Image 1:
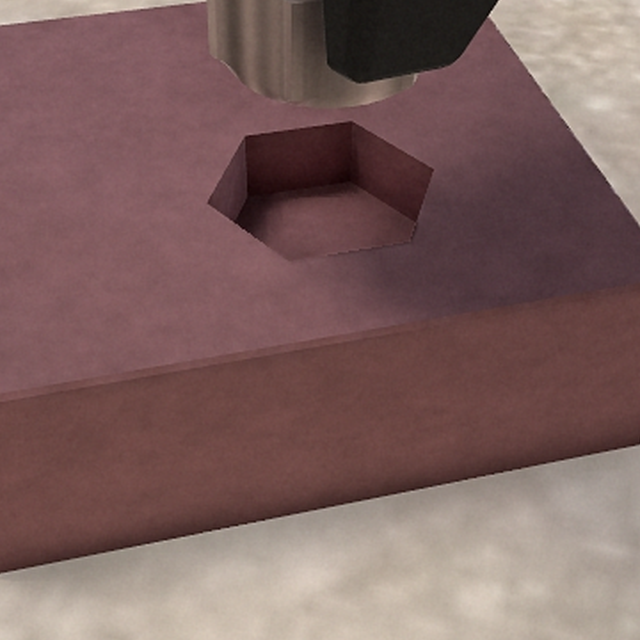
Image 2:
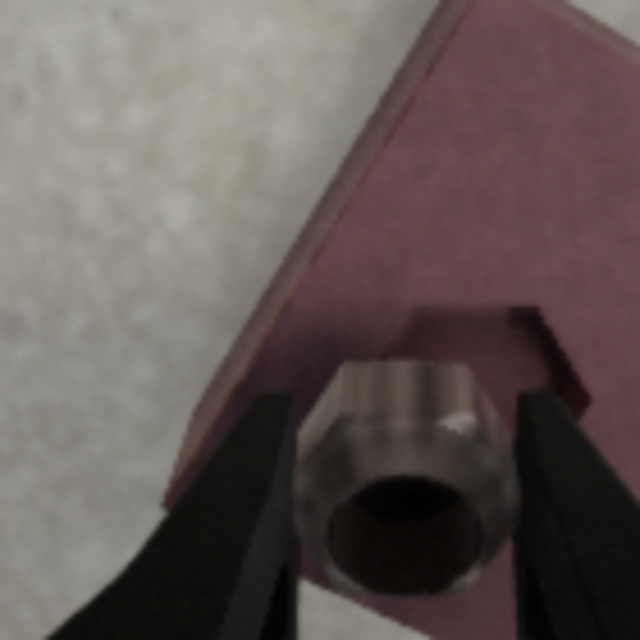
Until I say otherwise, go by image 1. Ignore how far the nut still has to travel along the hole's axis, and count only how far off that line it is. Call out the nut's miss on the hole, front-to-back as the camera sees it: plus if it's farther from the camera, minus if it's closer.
-10.9 mm
